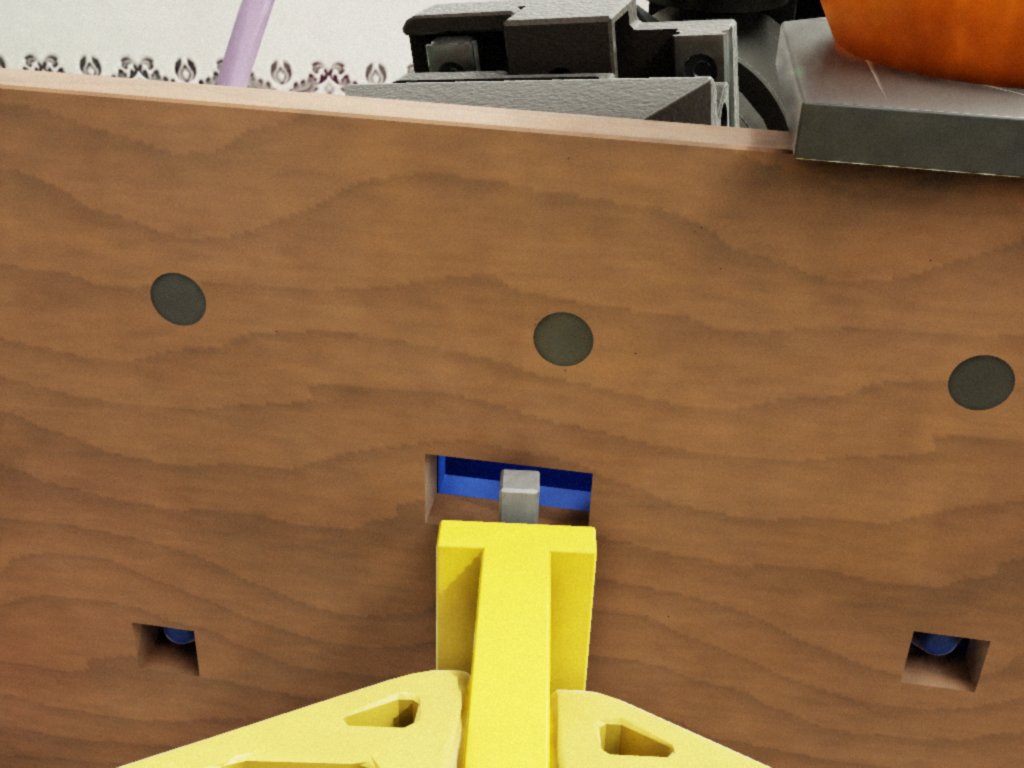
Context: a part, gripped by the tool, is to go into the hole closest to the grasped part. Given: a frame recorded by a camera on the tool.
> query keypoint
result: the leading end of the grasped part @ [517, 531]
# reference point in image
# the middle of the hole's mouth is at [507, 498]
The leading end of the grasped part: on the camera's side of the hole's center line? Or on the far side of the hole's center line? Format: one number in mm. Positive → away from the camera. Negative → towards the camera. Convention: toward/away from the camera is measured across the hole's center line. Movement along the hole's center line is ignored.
1.2
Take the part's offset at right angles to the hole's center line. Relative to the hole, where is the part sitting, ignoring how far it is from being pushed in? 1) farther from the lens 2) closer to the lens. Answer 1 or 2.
1
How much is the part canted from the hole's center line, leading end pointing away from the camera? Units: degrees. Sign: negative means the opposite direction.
2
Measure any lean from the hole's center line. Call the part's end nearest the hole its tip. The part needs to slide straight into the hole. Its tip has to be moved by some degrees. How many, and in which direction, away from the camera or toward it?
2 degrees, toward the camera.
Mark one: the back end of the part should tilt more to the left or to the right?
left
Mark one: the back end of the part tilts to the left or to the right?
right
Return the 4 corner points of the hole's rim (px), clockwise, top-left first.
[426, 454], [592, 474], [586, 541], [426, 521]
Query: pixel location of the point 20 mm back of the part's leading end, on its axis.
[511, 662]
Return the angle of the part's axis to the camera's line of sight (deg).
36
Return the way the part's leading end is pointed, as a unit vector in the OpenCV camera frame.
[0.03, -0.49, 0.87]
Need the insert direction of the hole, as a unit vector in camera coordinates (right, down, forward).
[0.16, -0.48, 0.86]
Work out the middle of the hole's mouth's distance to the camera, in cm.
12.8 cm
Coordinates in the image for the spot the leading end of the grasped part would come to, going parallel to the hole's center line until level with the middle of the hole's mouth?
[522, 512]
